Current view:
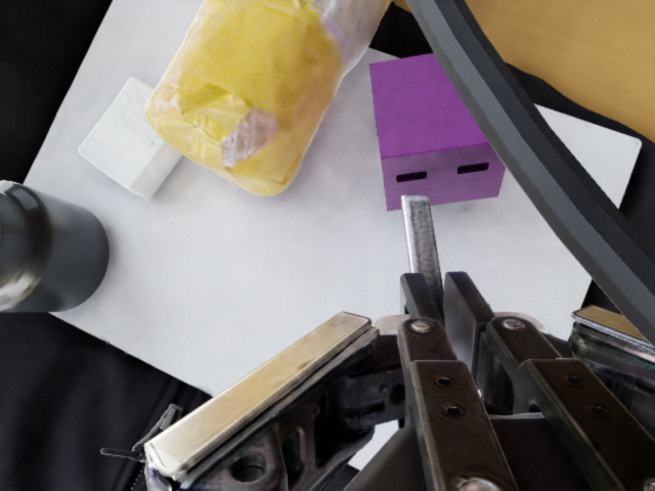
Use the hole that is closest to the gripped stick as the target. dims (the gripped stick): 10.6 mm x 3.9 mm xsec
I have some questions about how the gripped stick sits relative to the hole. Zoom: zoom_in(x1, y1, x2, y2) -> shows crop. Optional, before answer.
zoom_in(310, 140, 460, 290)
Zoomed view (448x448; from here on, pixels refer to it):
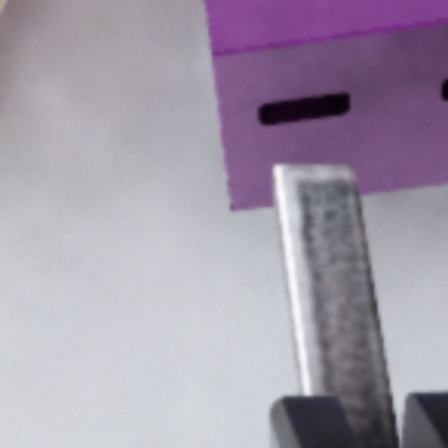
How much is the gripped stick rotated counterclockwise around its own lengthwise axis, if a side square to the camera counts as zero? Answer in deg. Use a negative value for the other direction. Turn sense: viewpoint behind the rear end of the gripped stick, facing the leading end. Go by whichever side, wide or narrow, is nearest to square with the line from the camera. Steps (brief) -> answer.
Across its leading end, its midline runs from (271, 169) to (352, 168)
Square to the camera, that would run from (270, 175) to (353, 162)
So it's rolled about 16° clockwise
Answer: -16
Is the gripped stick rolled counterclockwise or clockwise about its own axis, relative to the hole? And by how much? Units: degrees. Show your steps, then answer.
Across its leading end, its midline runs from (271, 169) to (352, 168)
Matched to the hole, that would run from (270, 173) to (353, 163)
So it's rolled about 13° clockwise
Answer: clockwise, 13 degrees
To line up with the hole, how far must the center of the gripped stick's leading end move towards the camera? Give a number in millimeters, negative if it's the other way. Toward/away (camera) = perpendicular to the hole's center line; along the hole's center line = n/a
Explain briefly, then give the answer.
Leading end at (312, 168), hole at (304, 109)
Gap along the axis ≈ 10.7 mm
Pushed straight in, it lands at (301, 100)
Its miss has a component of 8.9 px closer to the camera
Scale that way ≈ 4.22 px/mm
Offset = 8.9 / 4.22 = 2.1 mm
Answer: -2.1
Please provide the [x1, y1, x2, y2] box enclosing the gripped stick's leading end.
[268, 160, 356, 177]
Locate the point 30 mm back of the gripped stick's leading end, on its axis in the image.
(342, 379)
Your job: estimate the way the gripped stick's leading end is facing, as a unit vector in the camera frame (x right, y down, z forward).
[-0.04, -0.89, 0.45]
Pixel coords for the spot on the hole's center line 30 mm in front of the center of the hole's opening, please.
(335, 308)
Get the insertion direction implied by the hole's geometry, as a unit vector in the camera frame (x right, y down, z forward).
[-0.05, -0.89, 0.46]
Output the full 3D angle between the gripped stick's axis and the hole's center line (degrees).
1 degree
